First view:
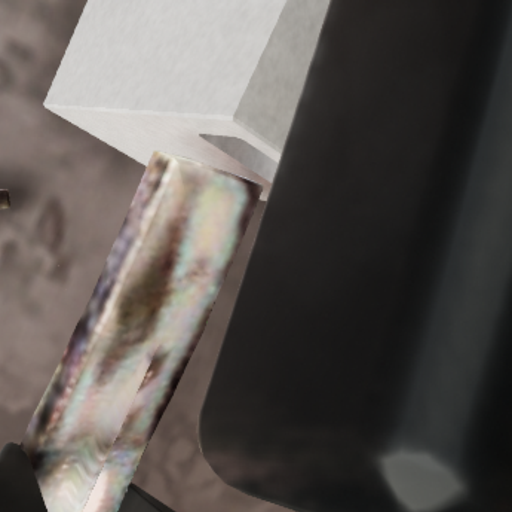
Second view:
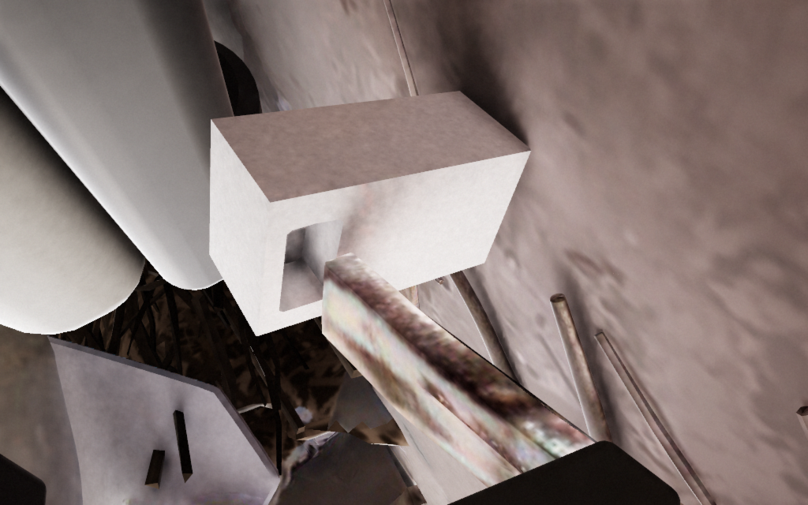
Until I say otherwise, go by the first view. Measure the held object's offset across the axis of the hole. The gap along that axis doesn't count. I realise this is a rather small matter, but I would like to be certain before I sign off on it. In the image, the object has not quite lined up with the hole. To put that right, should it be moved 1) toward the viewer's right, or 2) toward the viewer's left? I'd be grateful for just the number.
1
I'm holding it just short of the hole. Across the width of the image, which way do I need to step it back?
To the right.
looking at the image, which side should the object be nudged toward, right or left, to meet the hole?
right
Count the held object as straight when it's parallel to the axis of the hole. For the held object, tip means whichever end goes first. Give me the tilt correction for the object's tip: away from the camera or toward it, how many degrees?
Away from the camera, 11.2°
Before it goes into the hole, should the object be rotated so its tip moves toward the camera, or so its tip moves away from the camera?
It should be rotated so its tip moves away from the camera.
